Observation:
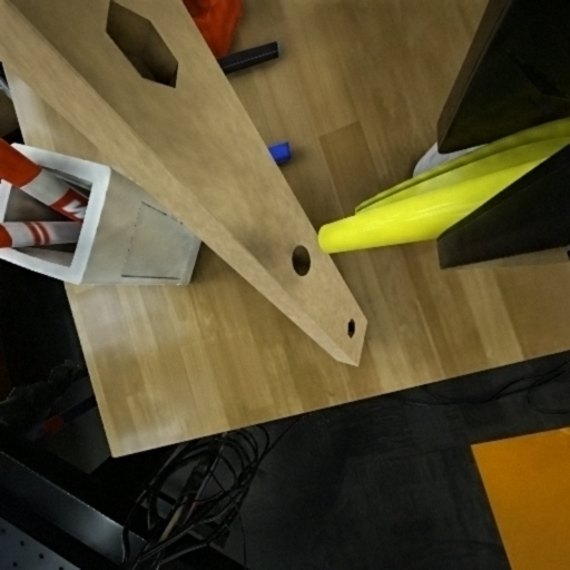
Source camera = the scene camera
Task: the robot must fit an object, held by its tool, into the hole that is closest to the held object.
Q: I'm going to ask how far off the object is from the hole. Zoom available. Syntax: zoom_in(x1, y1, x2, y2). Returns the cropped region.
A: zoom_in(220, 140, 430, 350)
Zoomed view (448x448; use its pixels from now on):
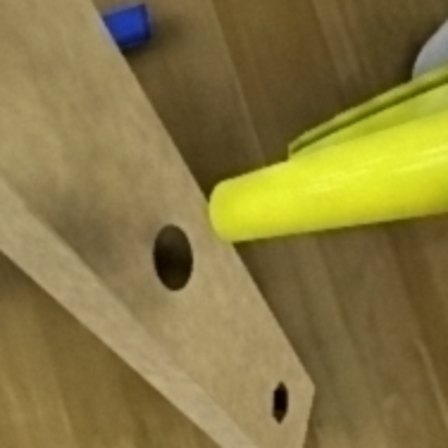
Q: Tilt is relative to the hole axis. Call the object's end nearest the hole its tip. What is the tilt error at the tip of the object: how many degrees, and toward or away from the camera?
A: 9° away from the camera
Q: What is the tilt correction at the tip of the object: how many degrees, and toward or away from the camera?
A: 9° toward the camera
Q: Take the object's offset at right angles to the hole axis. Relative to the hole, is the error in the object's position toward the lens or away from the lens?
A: Toward the lens
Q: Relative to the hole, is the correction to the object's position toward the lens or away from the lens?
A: Away from the lens
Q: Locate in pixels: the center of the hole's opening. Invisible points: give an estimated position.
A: (174, 257)
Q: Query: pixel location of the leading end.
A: (228, 212)
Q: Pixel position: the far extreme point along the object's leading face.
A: (245, 210)
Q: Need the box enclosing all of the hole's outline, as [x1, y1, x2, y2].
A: [153, 224, 192, 290]
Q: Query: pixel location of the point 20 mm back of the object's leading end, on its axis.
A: (345, 184)
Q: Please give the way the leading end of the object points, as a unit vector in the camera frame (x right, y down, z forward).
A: [-0.63, -0.01, 0.78]
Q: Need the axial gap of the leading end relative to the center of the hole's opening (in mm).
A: 15.0
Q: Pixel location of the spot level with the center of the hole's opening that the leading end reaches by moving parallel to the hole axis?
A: (161, 225)
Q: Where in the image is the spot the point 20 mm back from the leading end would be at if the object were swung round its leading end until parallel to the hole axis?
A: (353, 187)
